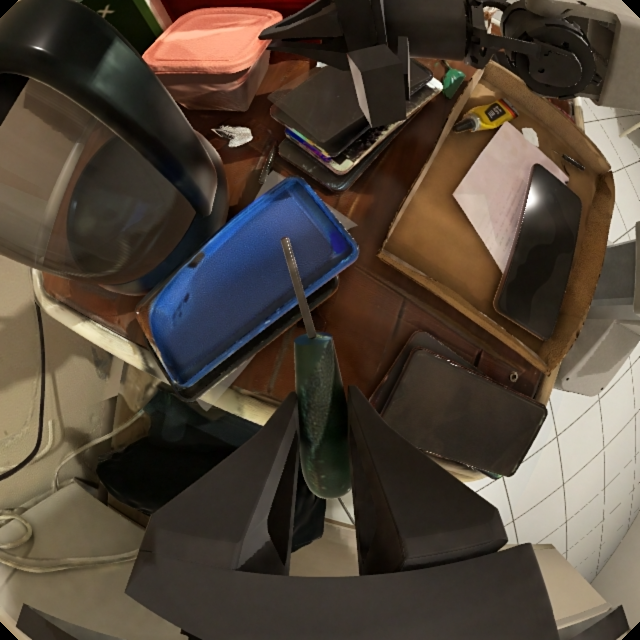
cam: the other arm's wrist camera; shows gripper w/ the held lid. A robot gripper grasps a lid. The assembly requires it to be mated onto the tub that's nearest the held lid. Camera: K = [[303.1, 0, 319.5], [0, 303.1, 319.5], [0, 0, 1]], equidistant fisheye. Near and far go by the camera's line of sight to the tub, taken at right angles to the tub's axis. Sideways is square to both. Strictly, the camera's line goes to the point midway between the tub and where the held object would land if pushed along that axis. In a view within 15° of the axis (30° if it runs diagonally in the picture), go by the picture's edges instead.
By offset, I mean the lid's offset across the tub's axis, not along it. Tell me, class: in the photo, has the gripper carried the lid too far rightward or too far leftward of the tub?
It has carried it too far rightward.
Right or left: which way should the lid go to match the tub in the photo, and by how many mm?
Left, 5 mm
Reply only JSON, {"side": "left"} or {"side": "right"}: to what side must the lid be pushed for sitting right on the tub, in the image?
{"side": "left"}
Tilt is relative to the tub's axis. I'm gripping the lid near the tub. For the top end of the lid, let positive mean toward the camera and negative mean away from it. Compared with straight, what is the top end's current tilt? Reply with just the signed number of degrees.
-3
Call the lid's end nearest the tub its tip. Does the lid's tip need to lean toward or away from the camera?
It needs to lean away from the camera.
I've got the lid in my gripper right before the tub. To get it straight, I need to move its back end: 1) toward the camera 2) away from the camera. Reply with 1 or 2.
1
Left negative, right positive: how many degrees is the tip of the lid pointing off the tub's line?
-8°
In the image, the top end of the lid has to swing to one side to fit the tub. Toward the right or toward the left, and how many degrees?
Toward the left, 8°
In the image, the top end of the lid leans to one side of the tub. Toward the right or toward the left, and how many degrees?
Toward the right, 8°
